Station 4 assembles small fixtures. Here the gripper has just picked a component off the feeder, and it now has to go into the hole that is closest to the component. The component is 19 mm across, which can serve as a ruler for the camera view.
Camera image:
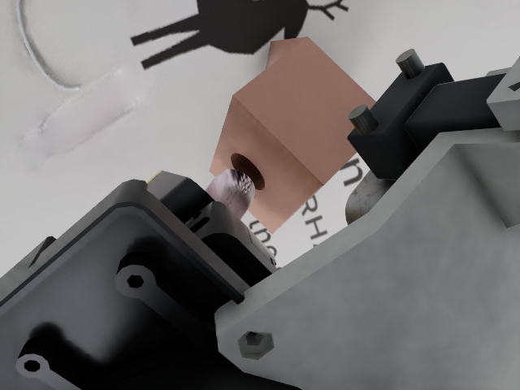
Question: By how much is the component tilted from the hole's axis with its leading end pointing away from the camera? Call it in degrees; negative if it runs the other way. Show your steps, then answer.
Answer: If it were straight, the component would be seen about 68° from end-on
It's seen about 57° from end-on
Its back end leans 68 - 57 = 11° closer to the camera, so its leading end points farther from the camera
So: 11
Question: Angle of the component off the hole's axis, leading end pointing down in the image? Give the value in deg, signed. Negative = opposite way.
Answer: -11
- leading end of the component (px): (240, 179)
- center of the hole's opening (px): (247, 171)
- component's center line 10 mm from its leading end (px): (229, 196)
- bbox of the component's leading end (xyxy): [225, 166, 256, 192]
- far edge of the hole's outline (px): (240, 177)
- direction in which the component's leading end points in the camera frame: [0.46, -0.71, 0.54]
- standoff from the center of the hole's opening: 5.0 mm
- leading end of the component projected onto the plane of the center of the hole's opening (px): (248, 172)
